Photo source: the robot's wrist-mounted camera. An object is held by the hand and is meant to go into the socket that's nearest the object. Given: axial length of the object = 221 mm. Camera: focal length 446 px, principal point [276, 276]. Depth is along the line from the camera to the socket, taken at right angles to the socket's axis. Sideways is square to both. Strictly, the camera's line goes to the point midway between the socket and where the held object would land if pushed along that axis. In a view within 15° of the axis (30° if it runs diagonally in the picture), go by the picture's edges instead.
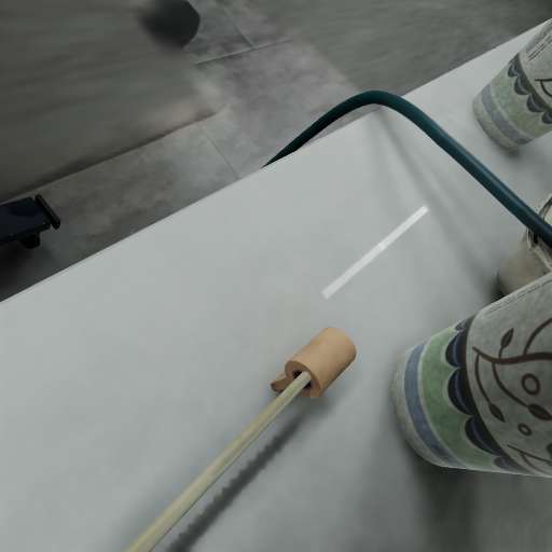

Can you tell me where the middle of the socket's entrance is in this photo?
[302, 379]

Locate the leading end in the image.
[307, 374]

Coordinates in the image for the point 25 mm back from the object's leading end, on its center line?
[261, 423]

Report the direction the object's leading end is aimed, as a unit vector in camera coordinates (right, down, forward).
[0.65, -0.51, 0.57]

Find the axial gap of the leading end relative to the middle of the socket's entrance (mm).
1.3

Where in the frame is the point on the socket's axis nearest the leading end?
[300, 381]

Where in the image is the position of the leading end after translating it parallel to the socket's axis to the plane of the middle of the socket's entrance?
[309, 372]

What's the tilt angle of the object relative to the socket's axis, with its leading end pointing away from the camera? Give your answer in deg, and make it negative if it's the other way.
-4.0

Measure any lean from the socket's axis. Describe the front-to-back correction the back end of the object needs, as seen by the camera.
Leaning toward the camera

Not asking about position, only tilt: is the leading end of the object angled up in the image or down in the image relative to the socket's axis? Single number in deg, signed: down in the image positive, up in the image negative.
-1.5

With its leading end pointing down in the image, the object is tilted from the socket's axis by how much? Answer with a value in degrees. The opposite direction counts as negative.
-1.5

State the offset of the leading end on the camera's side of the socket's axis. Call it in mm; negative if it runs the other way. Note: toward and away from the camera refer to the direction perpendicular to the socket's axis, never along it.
7.1

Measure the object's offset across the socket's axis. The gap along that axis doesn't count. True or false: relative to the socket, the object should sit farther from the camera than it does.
True
